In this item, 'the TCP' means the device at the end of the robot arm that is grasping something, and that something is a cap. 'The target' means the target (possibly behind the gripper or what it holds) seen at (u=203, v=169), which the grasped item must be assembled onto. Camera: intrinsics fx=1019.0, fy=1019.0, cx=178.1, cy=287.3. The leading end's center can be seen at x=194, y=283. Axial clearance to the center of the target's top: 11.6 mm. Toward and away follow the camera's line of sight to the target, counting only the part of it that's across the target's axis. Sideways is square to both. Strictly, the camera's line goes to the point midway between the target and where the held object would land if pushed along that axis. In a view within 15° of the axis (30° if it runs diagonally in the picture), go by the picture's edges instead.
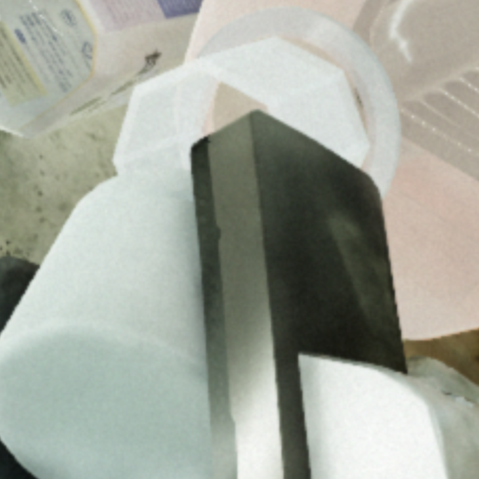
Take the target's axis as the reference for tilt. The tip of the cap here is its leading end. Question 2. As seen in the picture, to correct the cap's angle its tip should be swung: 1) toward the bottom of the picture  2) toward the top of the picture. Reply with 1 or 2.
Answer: 1

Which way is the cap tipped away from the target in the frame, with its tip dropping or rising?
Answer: rising

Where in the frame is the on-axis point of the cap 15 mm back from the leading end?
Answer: x=151, y=380

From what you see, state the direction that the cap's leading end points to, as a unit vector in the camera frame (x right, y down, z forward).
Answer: [0.30, -0.65, 0.70]

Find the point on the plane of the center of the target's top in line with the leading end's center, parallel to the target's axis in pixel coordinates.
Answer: x=243, y=252
